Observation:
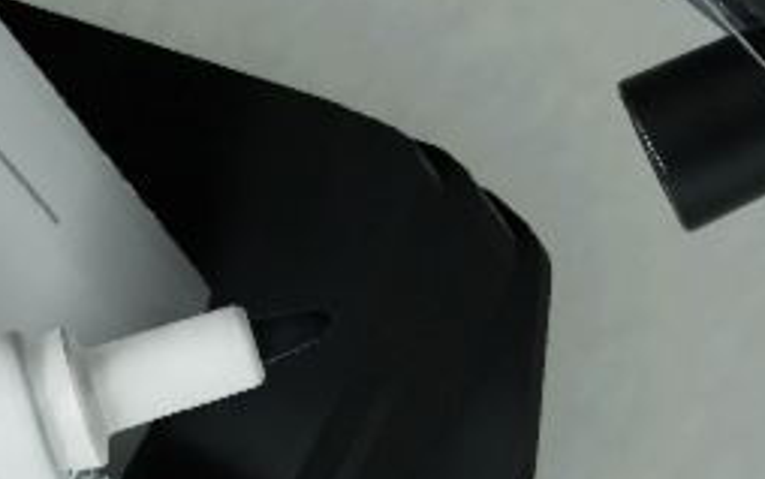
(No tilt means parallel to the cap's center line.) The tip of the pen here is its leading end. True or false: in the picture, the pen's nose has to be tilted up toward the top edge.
True
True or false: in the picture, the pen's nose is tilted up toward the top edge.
False
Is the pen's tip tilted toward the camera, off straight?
No.
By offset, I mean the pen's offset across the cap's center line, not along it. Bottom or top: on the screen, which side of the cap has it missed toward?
bottom
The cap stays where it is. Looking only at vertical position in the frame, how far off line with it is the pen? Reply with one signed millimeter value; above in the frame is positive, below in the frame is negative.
-0.9 mm
